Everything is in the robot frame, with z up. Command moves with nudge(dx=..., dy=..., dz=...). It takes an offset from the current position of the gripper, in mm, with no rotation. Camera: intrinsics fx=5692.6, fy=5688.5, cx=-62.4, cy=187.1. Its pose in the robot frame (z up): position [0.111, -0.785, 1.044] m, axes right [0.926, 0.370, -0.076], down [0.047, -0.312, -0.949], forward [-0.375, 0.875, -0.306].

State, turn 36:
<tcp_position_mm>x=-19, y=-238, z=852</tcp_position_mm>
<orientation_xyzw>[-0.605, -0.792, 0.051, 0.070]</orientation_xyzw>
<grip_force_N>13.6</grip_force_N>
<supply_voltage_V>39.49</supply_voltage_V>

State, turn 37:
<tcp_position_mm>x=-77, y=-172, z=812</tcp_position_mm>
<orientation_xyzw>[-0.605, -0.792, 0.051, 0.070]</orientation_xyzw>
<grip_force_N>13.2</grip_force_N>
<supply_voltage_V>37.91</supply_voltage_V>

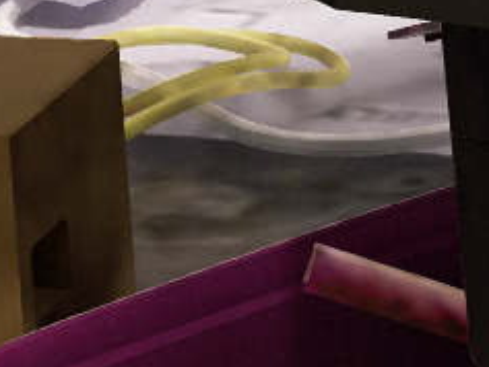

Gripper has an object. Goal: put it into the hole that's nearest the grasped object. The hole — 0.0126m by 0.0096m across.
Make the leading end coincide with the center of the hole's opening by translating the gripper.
nudge(dx=-33, dy=-1, dz=-2)

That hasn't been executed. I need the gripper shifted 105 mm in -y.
nudge(dx=0, dy=-105, dz=0)
